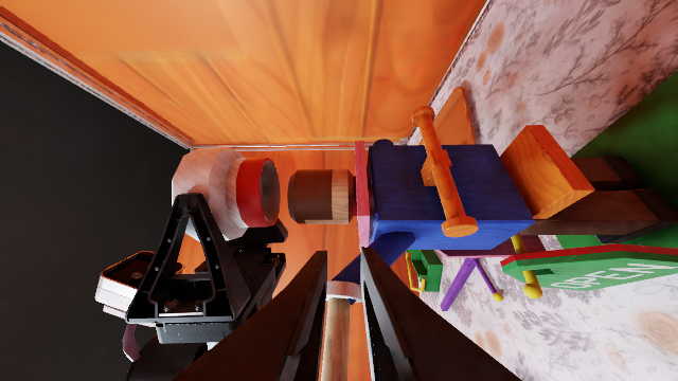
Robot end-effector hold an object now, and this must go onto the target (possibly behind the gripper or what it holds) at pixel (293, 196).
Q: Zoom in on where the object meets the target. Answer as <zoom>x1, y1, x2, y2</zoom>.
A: <zoom>190, 110, 350, 270</zoom>
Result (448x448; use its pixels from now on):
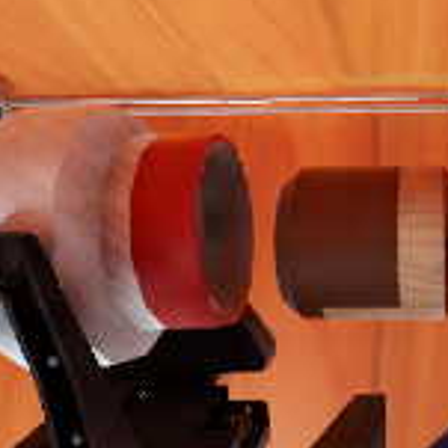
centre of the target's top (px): (291, 242)
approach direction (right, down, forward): [1.00, -0.01, -0.03]
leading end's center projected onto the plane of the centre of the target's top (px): (288, 228)
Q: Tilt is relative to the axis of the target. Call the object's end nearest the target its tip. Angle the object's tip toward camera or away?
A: toward
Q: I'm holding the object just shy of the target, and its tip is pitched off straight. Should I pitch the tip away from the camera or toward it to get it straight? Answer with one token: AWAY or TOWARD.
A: TOWARD
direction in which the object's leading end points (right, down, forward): [1.00, -0.05, 0.01]
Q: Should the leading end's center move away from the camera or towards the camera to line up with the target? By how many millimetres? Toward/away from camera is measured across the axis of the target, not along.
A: Can't tell exactly from this view: probably between 6 mm towards and 10 mm away. A closer look or another angle would help.
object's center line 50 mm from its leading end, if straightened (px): (65, 230)
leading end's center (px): (229, 229)
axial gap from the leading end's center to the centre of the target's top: 18 mm
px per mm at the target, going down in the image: 3.3
